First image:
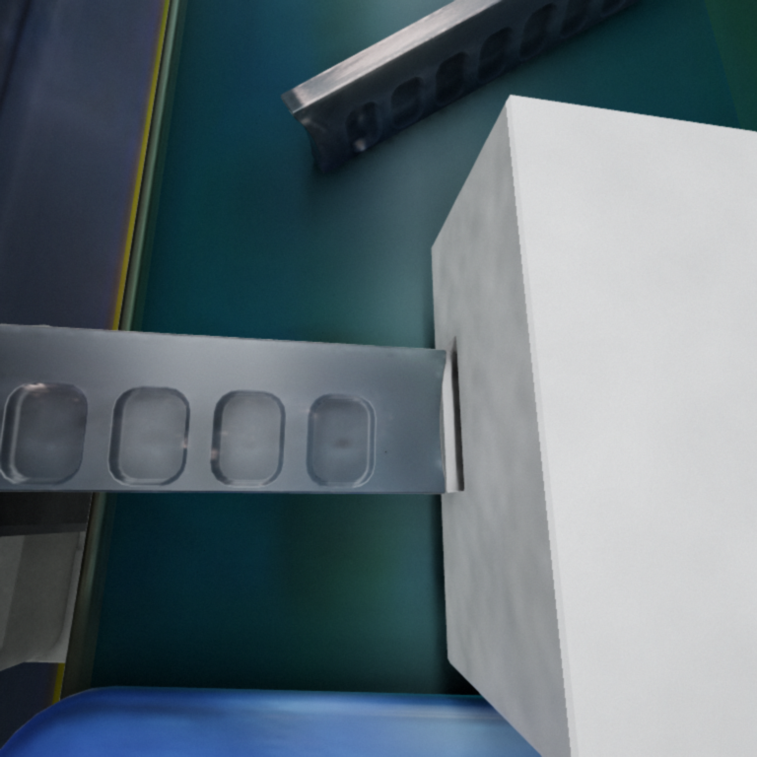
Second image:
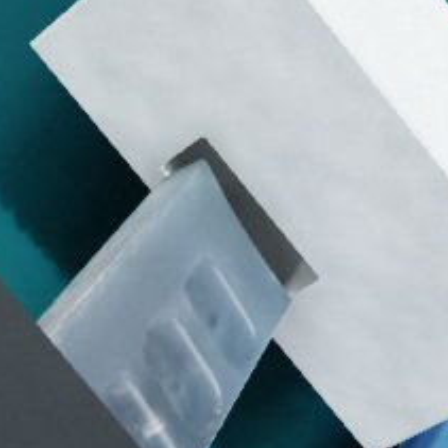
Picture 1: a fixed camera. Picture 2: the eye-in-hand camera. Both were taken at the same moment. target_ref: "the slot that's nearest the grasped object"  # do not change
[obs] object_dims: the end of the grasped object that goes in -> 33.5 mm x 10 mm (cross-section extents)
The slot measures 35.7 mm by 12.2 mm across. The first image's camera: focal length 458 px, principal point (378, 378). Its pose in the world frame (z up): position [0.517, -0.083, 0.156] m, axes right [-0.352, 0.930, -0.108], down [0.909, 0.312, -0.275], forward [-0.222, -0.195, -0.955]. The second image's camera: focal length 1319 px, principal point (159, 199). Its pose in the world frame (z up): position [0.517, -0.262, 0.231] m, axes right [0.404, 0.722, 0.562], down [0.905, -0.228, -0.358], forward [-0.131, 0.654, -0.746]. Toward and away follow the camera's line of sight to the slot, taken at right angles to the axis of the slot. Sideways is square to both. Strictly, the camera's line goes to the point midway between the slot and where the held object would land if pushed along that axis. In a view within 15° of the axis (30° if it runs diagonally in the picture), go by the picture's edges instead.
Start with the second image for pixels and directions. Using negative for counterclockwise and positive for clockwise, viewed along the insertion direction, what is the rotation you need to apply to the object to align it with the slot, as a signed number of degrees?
-8°
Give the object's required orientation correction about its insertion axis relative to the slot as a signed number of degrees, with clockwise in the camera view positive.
-8°
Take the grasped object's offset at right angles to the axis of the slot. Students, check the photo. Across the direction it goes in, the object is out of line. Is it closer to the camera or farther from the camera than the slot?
Farther
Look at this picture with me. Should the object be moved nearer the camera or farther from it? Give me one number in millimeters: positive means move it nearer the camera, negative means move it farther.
+3.2 mm
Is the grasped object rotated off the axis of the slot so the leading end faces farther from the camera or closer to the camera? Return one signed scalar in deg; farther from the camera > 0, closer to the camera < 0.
0
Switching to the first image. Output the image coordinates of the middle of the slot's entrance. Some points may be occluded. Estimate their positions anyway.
(451, 414)
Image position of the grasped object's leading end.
(440, 421)
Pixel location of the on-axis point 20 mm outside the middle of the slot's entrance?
(368, 411)
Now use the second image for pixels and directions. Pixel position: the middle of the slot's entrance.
(239, 222)
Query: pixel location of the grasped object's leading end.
(228, 239)
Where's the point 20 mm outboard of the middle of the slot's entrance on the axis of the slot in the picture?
(205, 271)
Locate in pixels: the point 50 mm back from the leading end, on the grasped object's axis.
(131, 375)
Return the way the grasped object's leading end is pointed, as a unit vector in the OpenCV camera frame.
[0.36, -0.42, 0.84]
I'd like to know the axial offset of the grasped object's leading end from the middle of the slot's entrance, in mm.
1.9 mm
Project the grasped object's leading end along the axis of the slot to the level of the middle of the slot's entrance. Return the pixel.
(231, 234)
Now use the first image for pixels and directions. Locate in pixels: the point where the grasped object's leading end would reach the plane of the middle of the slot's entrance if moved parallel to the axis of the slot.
(447, 421)
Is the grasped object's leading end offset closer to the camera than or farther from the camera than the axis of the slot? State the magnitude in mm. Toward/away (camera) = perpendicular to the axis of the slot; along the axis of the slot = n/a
Farther, 2.7 mm
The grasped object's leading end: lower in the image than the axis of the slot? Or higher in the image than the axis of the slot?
Lower
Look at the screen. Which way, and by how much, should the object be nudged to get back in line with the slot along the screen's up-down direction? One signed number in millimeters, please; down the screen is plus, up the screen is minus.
-1.7 mm
